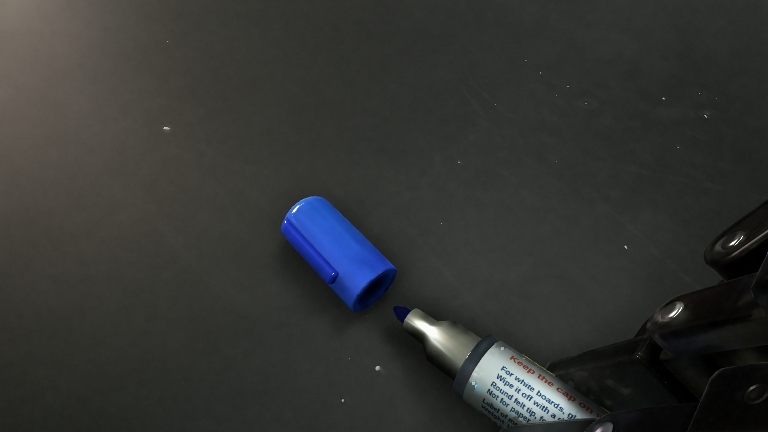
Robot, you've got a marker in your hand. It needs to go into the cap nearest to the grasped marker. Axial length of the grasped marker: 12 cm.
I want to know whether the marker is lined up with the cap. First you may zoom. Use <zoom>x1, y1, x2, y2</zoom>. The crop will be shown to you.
<zoom>320, 230, 460, 370</zoom>
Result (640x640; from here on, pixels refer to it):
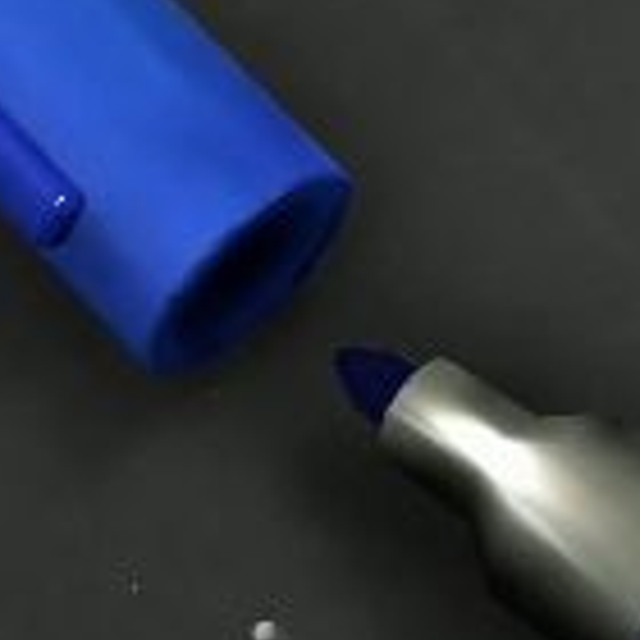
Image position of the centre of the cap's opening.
[252, 275]
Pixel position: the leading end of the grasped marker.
[338, 354]
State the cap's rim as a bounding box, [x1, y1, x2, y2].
[173, 198, 328, 351]
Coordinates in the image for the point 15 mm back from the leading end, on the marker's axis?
[526, 487]
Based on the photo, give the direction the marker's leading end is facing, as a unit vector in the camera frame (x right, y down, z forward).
[-0.74, -0.43, 0.52]
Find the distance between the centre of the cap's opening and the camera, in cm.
14.5 cm
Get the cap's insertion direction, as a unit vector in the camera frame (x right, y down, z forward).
[-0.67, -0.63, 0.40]
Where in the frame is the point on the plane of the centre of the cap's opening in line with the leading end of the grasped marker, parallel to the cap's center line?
[265, 278]
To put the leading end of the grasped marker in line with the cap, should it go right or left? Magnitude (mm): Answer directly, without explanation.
left, 0.4 mm
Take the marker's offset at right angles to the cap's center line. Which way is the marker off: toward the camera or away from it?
Away from the camera, 2.2 mm.
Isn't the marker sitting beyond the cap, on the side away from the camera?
Yes
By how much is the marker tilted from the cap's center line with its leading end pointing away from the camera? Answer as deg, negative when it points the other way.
9
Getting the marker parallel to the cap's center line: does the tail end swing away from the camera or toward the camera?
away
